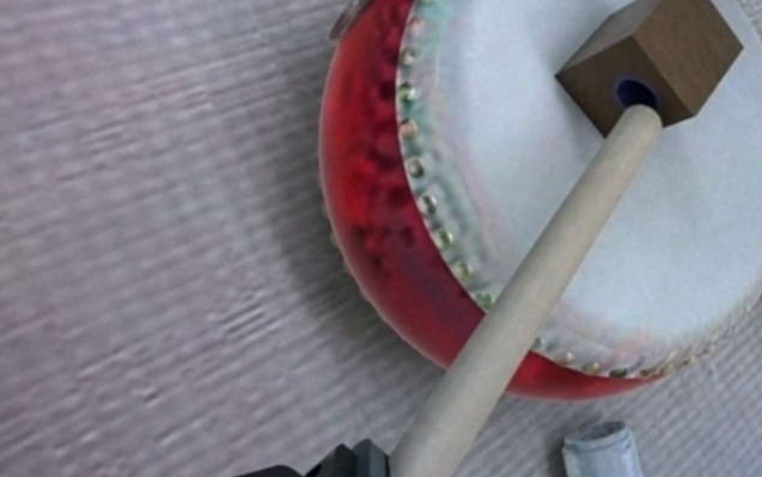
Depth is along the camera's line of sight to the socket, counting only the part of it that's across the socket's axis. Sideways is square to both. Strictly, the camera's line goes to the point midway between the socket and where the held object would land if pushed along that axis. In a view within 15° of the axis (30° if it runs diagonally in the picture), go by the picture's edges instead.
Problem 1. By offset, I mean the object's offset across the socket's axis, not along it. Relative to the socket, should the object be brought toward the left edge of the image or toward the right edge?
It should be brought toward the left edge.
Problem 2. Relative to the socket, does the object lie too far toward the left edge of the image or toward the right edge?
It lies too far toward the right edge.
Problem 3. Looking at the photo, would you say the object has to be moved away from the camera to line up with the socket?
No
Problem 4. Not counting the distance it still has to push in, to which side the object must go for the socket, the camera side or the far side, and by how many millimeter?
To the camera side, 1.2 mm.
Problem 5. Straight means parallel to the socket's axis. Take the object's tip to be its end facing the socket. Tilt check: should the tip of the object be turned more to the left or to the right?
right
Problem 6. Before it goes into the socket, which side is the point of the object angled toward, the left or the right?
It's angled toward the left.
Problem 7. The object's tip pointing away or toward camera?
away
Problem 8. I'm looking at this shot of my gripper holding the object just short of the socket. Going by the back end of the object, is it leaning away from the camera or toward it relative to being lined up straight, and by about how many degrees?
Toward the camera, 7.0°
